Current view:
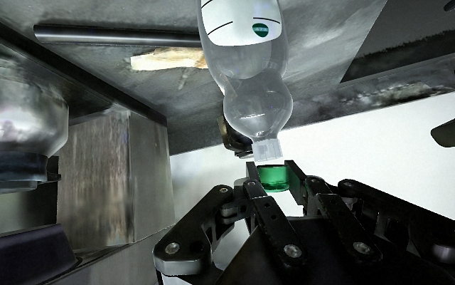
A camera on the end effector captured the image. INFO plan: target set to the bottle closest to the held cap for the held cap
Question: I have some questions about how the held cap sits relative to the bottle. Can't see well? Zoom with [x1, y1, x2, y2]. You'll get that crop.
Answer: [220, 120, 320, 220]
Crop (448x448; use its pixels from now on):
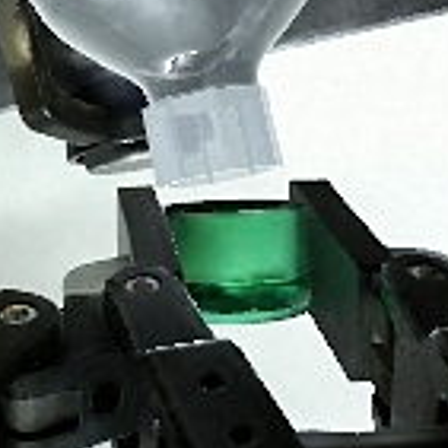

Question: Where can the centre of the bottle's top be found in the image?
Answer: (220, 177)

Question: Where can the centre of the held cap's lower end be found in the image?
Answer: (224, 205)

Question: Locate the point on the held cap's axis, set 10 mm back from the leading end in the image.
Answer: (228, 257)

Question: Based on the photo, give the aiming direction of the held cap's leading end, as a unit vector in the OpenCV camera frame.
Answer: [-0.06, -1.00, 0.05]

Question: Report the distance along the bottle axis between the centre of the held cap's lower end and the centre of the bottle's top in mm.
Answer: 5.5 mm

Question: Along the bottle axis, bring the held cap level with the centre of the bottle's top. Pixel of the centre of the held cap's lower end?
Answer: (219, 177)

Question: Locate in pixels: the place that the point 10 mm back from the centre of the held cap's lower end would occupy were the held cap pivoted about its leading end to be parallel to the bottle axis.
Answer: (235, 256)

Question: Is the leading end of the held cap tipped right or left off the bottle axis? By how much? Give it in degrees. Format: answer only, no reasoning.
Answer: Right, 8°

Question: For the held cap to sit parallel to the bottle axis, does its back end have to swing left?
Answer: No

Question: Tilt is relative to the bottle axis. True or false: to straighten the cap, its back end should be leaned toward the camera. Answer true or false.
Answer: true

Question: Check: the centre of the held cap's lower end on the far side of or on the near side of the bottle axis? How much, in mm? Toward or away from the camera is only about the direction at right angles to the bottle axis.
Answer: Can't tell exactly from this view: probably between 27.0 mm to the near side and 2.0 mm to the far side. A closer look or another angle would help.
